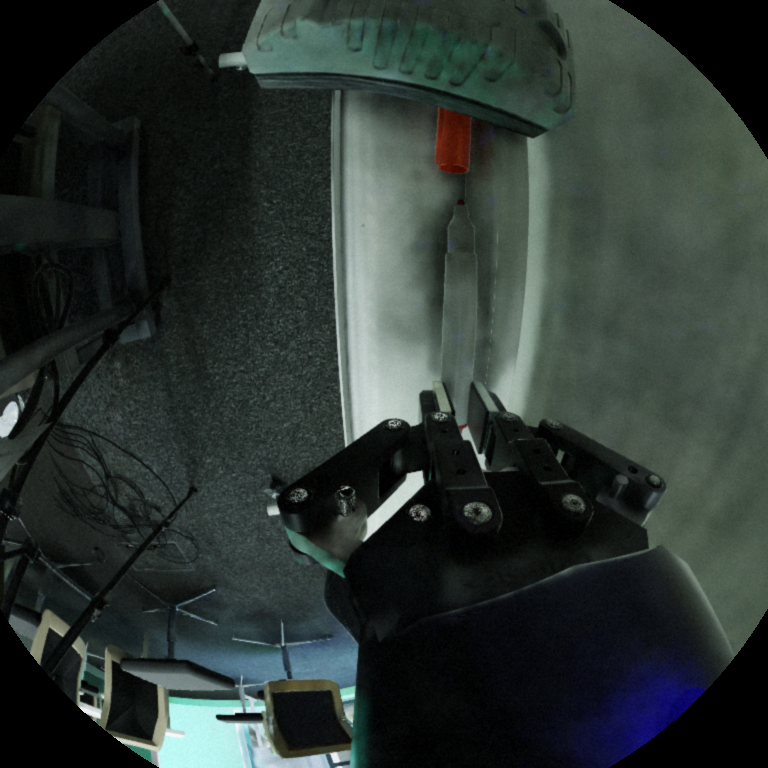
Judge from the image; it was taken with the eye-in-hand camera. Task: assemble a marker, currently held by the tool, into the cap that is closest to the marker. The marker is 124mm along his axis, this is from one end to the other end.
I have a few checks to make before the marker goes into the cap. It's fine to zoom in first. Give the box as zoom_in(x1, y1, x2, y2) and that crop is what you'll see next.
zoom_in(430, 150, 540, 260)
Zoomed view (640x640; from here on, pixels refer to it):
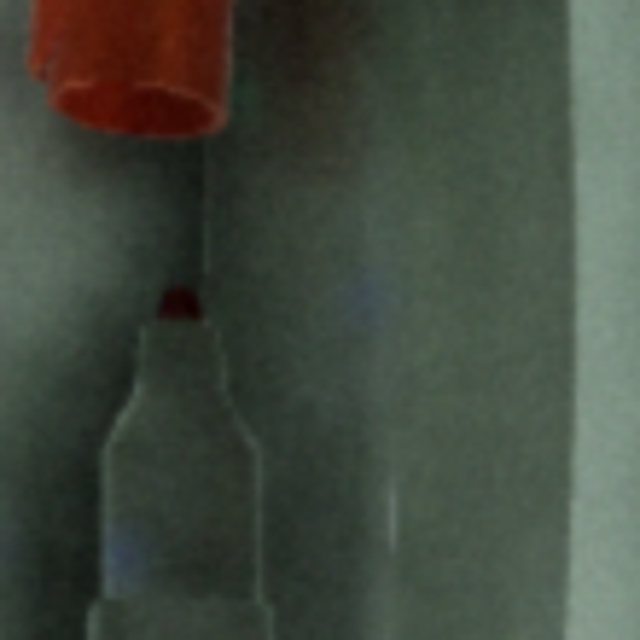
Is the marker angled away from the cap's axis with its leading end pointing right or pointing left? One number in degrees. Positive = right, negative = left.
-6
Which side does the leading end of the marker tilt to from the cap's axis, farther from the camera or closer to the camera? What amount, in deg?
farther, 6 deg
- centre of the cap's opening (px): (136, 109)
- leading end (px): (179, 288)
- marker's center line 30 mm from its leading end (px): (181, 609)
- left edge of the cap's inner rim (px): (56, 101)
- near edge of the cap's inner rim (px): (137, 83)
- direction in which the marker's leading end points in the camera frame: [0.01, -0.97, -0.26]
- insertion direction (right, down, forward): [0.09, -0.92, -0.37]
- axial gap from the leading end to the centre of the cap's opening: 17 mm
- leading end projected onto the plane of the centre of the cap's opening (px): (192, 121)
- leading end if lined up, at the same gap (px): (122, 277)
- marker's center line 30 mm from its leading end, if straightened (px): (147, 609)
